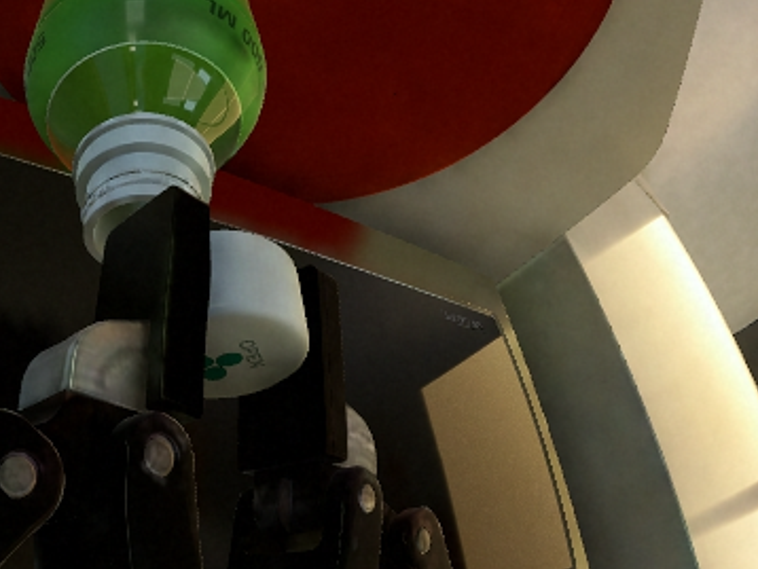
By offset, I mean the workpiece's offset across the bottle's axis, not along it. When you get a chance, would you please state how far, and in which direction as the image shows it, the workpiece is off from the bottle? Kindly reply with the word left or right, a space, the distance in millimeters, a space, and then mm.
right 14 mm
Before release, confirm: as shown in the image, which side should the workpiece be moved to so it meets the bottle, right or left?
Left
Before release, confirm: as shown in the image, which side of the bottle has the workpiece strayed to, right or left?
Right
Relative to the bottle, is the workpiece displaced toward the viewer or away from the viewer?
Toward the viewer
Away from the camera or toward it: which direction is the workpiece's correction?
Away from the camera.
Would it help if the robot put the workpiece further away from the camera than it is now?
Yes
